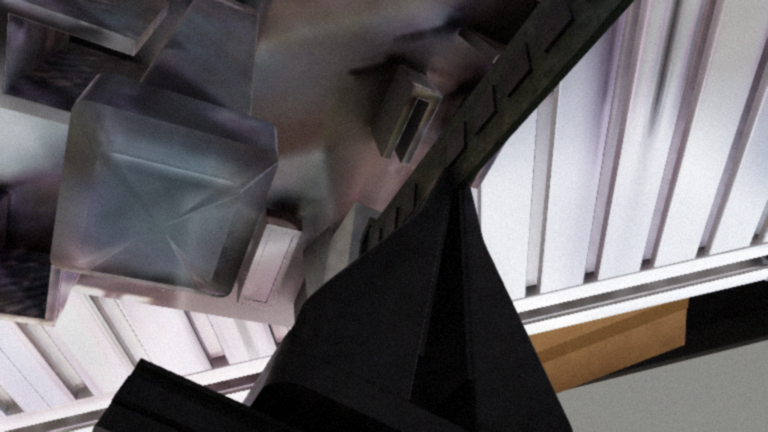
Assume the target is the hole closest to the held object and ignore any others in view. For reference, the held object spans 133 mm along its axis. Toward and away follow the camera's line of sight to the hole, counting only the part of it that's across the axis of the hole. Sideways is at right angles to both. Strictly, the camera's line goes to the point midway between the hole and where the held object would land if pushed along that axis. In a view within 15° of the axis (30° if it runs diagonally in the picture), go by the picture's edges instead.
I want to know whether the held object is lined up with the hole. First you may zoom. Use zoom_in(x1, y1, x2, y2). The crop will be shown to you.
zoom_in(210, 0, 640, 430)
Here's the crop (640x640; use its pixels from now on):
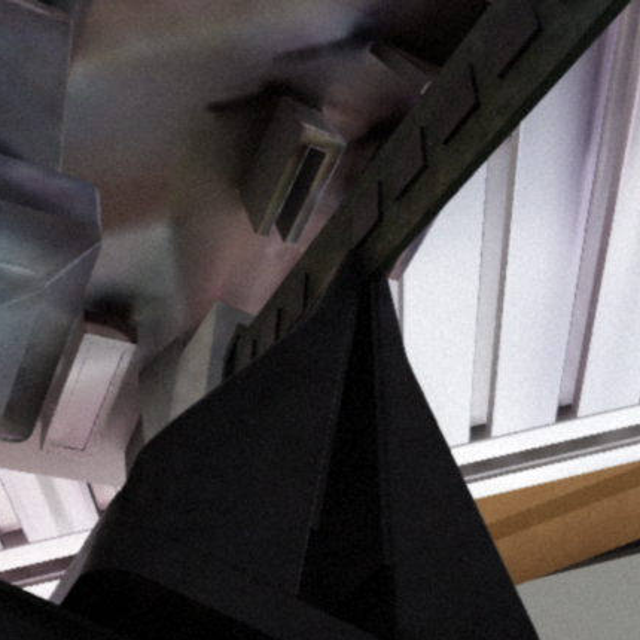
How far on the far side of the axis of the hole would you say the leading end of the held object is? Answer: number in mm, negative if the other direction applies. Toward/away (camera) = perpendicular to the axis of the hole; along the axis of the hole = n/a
-12
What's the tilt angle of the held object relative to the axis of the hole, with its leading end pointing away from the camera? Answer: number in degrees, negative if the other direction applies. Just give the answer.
4.0
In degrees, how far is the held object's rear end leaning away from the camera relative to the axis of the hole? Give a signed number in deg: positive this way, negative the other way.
-4.0
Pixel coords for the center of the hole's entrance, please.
(239, 384)
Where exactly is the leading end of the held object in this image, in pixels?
(233, 389)
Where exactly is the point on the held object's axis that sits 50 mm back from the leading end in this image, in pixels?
(326, 275)
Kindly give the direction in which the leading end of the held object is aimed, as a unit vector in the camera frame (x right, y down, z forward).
[-0.42, 0.55, 0.73]
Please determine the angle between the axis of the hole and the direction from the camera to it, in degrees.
42.7 degrees
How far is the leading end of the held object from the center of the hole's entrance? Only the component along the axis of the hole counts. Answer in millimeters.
11 mm
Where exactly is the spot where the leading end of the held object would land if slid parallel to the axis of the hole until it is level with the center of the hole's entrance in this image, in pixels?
(217, 410)
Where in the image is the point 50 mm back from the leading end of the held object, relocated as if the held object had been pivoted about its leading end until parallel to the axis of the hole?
(331, 266)
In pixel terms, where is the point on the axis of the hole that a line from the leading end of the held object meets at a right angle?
(255, 363)
